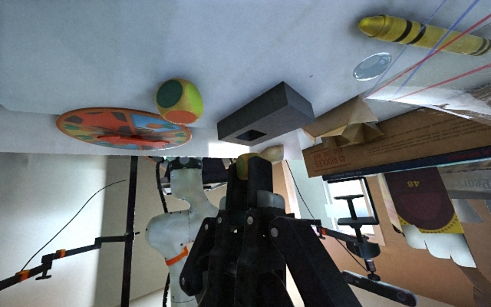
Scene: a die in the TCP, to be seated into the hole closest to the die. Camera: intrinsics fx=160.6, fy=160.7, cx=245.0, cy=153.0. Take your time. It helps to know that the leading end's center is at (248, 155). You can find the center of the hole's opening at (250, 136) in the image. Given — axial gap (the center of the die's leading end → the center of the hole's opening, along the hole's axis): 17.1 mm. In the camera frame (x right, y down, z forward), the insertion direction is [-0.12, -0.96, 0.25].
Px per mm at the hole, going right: 1.1
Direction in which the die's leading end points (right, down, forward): [-0.12, -0.96, 0.26]
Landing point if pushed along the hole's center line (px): (246, 136)
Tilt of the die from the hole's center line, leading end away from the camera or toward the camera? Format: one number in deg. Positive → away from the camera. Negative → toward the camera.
1
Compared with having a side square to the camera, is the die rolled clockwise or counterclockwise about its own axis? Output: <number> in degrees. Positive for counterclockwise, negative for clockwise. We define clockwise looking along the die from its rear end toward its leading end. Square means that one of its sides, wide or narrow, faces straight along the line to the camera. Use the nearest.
-34
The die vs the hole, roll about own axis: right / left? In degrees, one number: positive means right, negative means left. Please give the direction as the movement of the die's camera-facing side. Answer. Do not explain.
-15
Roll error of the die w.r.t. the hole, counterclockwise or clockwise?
Counterclockwise
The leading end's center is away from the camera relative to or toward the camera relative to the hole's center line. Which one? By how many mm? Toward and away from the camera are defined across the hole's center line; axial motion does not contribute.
Can't tell exactly from this view: somewhere between 1.0 mm toward and 10.0 mm away. A closer look or another angle would help.
